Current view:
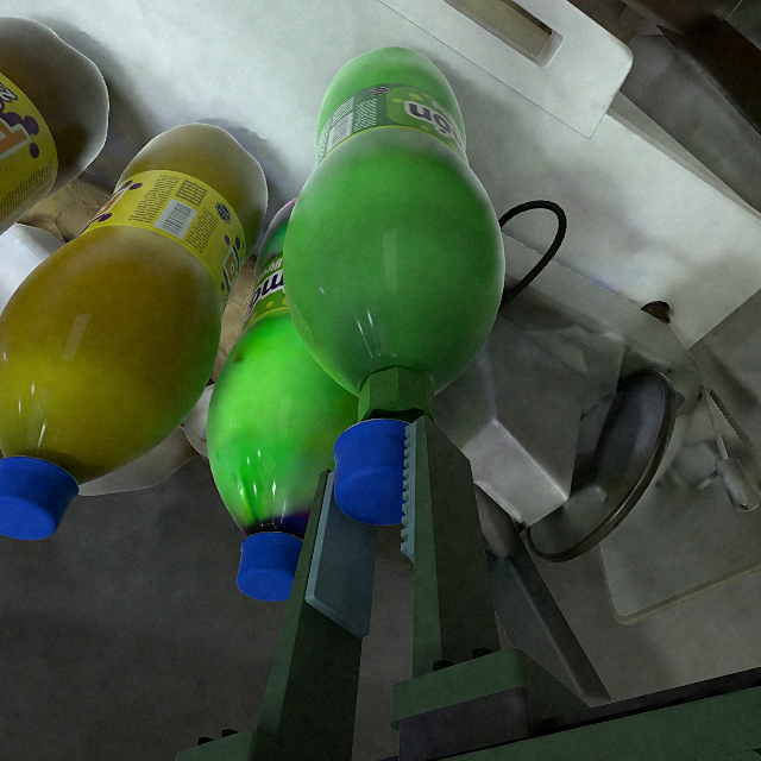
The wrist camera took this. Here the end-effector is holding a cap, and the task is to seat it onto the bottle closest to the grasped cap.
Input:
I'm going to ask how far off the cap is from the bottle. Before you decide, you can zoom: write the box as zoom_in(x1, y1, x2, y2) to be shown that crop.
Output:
zoom_in(300, 340, 470, 510)
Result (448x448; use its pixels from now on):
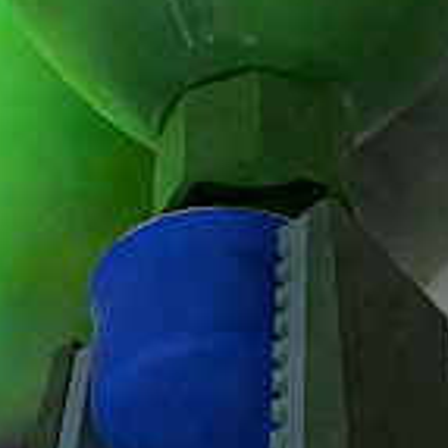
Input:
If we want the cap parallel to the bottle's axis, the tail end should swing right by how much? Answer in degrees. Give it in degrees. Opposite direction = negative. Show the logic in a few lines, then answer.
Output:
Leading end at (219, 294)
10 mm back along its center line: (220, 361)
If it were straight, that would be at (219, 361)
The difference has a component of 1.5 px right
At about 8.61 px/mm, that's 1.5 / 8.61 = 0.2 mm
Its tail end leans asin(0.2 / 10) = 1° that way, so its leading end points left
Final answer: -1
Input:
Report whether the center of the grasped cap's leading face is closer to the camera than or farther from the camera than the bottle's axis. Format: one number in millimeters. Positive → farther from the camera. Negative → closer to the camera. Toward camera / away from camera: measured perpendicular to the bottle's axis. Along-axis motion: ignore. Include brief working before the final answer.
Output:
Leading end at (219, 294), bottle at (257, 230)
Gap along the axis ≈ 4.6 mm
Pushed straight on, it lands at (219, 266)
Its miss has a component of 35.3 px farther from the camera
Scale that way ≈ 5.49 px/mm
Offset = 35.3 / 5.49 = 6.4 mm
Final answer: 6.4
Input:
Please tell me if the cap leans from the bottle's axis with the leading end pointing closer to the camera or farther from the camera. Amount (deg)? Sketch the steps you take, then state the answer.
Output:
If it were straight, the cap would be seen about 50° from end-on
It's seen about 50° from end-on
Its tail end leans 50 - 50 = 0°
Final answer: 0°
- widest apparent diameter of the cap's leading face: 259 px
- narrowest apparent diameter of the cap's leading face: 166 px
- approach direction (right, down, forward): [0.00, -0.68, 0.74]
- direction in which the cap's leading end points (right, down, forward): [-0.02, -0.68, 0.73]
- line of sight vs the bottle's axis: 47°
